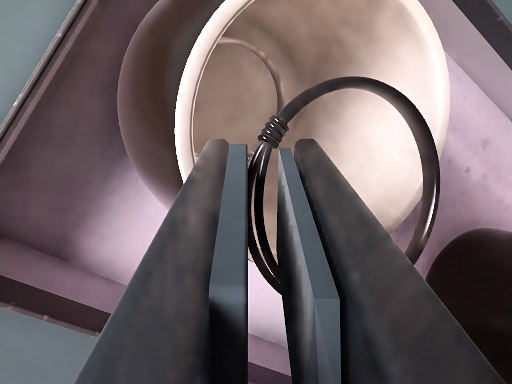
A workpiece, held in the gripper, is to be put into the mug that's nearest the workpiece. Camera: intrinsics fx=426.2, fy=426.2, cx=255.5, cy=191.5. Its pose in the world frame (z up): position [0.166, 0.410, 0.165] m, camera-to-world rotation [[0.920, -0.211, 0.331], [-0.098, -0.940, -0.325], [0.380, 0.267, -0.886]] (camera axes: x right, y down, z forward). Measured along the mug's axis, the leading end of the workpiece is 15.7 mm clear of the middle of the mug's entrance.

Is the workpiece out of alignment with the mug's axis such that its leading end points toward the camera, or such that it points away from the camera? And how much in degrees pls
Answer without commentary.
Toward, 2°

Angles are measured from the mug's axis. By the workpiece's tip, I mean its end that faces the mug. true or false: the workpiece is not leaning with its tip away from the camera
true

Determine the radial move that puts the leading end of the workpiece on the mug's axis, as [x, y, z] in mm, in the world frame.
[7.6, 10.5, 0.0]

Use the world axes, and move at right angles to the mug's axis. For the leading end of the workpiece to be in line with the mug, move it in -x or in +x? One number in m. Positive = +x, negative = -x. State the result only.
0.008

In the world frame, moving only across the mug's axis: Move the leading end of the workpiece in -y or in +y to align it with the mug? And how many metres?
+y, 0.010 m

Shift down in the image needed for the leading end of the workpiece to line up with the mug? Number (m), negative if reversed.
-0.013

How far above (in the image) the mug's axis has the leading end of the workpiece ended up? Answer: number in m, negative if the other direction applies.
-0.013

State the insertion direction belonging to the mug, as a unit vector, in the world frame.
[0.00, 0.00, -1.00]

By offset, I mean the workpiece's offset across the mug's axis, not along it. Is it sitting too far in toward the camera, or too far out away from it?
Too far in toward the camera

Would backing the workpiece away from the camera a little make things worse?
No

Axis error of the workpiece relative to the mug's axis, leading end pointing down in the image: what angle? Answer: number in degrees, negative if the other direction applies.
9

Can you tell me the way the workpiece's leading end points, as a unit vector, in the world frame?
[-0.11, -0.12, -0.99]
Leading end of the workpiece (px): [343, 198]
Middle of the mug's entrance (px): [331, 128]
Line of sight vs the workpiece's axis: 40°
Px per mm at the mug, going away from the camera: 3.7
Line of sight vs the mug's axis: 33°
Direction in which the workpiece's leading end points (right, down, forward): [-0.46, -0.12, 0.88]
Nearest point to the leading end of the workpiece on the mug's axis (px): [374, 139]
